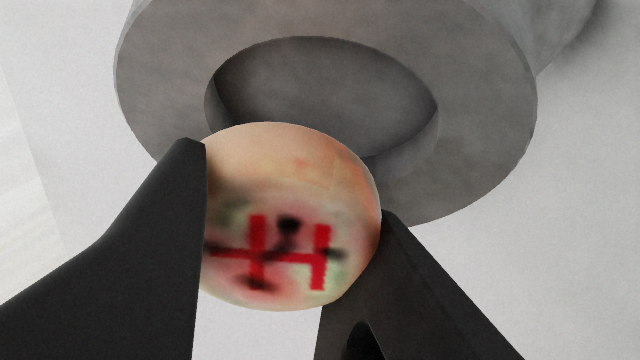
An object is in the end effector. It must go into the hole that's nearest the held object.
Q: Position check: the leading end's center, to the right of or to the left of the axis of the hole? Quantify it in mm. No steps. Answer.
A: left, 4.3 mm
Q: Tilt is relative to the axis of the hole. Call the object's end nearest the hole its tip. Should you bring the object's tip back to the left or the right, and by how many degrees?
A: The right, 3°
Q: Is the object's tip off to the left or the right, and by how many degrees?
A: The left, 3°
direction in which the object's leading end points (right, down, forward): [0.04, -0.70, 0.71]
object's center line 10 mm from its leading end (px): [269, 252]
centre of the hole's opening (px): [320, 123]
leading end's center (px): [276, 192]
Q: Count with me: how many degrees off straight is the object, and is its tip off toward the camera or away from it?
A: 10 degrees, away from the camera.
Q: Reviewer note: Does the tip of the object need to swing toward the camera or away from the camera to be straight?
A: The tip needs to swing 10° toward the camera.
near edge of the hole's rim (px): [336, 37]
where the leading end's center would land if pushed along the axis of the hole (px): [285, 141]
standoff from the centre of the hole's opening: 8.6 mm
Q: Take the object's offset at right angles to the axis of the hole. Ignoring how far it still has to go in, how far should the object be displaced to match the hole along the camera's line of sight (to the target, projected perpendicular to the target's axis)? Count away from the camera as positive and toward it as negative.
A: -5.0 mm
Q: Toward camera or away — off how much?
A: 5.0 mm away from the camera.
